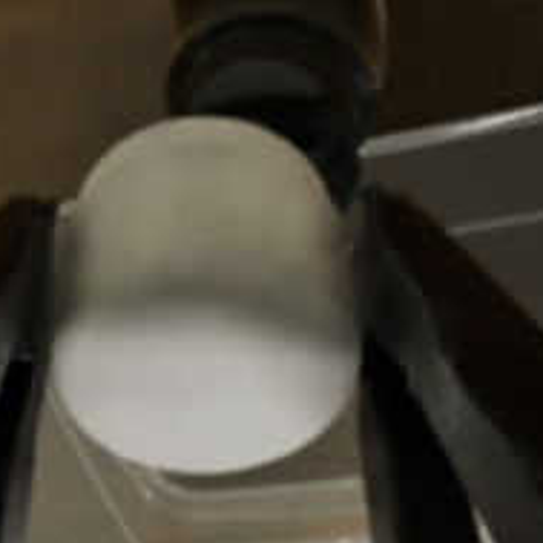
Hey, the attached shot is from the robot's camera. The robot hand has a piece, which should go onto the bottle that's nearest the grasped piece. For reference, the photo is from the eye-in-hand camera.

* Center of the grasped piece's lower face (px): [203, 221]
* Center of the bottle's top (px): [261, 169]
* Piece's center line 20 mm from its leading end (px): [206, 365]
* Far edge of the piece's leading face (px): [191, 315]
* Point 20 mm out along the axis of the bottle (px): [248, 290]
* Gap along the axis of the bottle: 10.1 mm
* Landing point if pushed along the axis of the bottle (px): [214, 166]

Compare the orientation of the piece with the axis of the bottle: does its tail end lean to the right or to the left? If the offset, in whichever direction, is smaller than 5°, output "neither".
Right

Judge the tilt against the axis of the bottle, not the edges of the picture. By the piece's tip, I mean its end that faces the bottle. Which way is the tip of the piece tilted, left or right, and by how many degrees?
Left, 8 degrees
